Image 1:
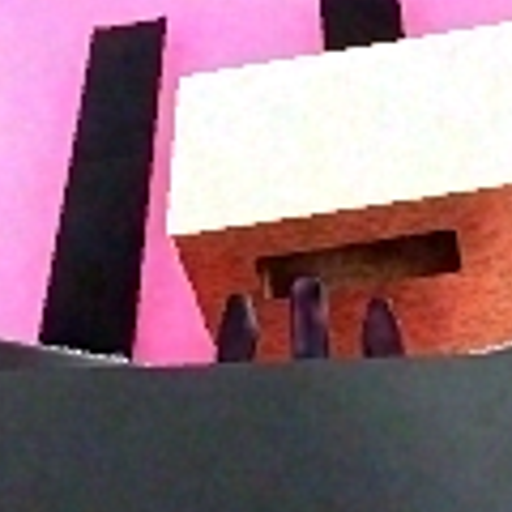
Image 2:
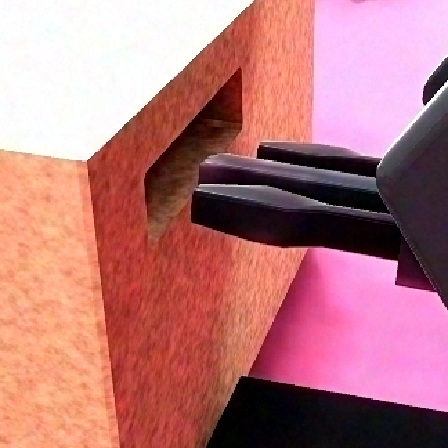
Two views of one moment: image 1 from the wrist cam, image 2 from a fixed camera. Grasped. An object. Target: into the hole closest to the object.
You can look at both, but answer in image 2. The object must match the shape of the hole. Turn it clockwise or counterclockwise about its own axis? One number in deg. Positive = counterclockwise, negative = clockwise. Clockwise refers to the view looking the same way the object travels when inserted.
15

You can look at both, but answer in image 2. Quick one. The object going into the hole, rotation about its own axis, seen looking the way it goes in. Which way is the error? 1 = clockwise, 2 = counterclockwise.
1

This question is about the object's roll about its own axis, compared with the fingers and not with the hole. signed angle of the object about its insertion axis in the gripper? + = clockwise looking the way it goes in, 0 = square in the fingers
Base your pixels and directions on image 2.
+6°

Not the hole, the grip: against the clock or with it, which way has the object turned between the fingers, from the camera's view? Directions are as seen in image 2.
with

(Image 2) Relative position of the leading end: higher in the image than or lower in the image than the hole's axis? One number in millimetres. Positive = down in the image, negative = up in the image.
2.3

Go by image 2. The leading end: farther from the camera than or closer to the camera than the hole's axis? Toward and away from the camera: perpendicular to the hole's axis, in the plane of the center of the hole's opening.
Closer

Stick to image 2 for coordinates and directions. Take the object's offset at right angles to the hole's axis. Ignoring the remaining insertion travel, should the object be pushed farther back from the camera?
Yes.
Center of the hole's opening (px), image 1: [358, 265]
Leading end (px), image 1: [308, 285]
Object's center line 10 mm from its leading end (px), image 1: [310, 356]
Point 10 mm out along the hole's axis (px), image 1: [364, 332]
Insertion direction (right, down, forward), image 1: [-0.04, -0.66, 0.75]
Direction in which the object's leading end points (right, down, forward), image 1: [-0.04, -0.68, 0.74]
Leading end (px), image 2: [204, 173]
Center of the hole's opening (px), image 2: [200, 148]
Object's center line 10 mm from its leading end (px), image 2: [308, 190]
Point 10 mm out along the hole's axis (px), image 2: [296, 162]
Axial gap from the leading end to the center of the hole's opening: 2.9 mm
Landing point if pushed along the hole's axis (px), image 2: [174, 168]
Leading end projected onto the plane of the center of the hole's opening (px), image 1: [307, 266]
